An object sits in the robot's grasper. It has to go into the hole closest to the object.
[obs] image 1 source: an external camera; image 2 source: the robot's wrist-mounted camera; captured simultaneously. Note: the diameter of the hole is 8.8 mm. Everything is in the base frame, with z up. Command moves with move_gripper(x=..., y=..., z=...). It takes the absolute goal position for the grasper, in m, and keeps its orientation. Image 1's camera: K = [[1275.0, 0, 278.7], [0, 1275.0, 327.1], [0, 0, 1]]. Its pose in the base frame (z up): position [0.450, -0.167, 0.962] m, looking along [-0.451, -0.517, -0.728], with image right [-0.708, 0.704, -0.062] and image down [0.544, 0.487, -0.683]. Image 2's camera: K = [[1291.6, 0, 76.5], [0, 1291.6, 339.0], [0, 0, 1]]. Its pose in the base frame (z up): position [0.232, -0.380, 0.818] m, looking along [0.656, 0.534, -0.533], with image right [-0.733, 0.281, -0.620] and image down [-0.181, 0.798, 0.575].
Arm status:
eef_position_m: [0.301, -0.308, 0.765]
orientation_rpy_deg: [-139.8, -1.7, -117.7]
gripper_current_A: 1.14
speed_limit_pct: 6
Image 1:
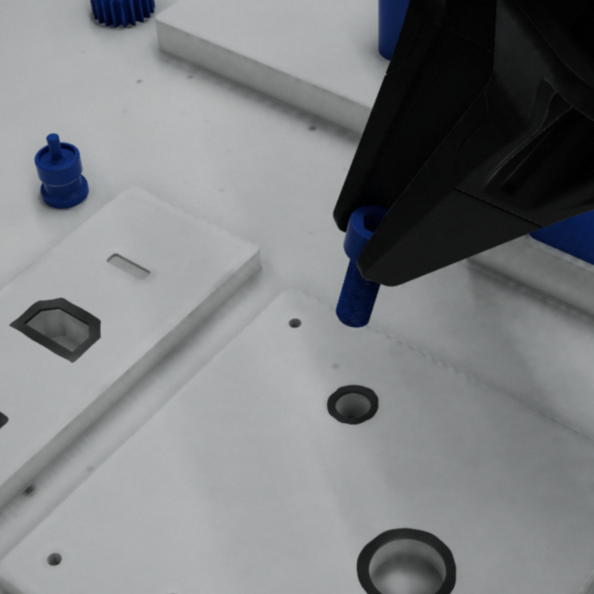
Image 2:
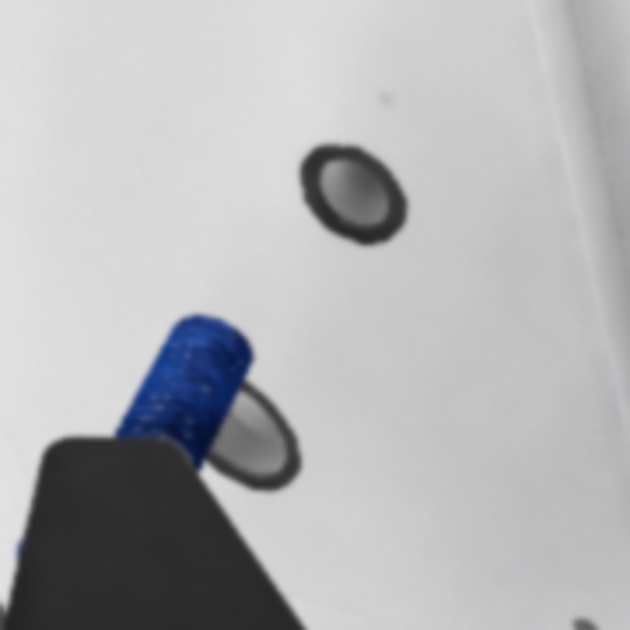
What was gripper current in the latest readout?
1.14 A
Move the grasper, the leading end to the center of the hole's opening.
move_gripper(x=0.303, y=-0.306, z=0.736)
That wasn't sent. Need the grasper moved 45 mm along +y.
move_gripper(x=0.301, y=-0.263, z=0.765)
